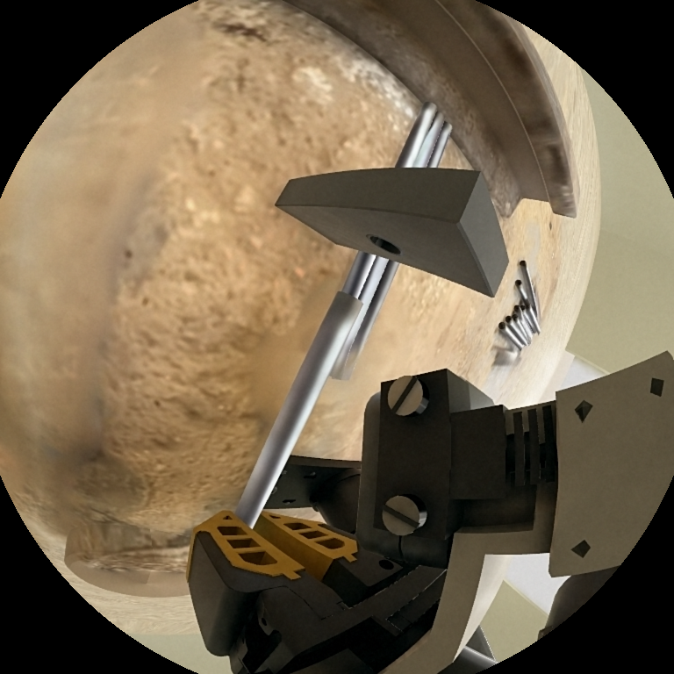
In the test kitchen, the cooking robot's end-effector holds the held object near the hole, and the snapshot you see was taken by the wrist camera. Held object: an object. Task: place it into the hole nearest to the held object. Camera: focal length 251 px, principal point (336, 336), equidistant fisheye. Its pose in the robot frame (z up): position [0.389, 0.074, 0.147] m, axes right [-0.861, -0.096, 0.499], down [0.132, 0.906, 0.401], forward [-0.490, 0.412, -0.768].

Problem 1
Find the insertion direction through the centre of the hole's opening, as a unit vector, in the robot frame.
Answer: [-0.43, -0.90, 0.00]

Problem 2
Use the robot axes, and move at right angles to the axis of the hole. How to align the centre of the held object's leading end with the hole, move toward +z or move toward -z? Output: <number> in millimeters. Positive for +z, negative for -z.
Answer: 1

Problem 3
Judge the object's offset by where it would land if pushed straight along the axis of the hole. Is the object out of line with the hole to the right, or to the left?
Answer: left

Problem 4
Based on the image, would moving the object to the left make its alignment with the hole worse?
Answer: Yes

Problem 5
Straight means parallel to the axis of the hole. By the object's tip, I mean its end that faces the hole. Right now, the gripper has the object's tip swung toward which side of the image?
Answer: Left

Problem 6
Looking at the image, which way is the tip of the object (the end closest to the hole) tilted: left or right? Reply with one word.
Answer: left

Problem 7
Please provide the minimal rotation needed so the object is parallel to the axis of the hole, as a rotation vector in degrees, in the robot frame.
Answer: [-8, 4, 5]

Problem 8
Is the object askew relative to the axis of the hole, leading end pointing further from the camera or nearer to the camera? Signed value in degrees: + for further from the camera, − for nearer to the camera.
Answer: 10

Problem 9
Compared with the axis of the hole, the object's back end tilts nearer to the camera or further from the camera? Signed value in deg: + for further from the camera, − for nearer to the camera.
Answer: -10
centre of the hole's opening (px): (385, 245)
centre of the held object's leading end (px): (350, 298)
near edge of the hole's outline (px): (387, 241)
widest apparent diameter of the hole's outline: 35 px
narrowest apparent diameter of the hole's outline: 8 px
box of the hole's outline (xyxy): [369, 236, 401, 254]
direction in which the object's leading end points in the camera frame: [0.44, -0.90, 0.02]
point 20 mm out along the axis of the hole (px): (362, 289)
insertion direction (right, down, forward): [0.46, -0.87, -0.16]
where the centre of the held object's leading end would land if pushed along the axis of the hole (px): (379, 242)
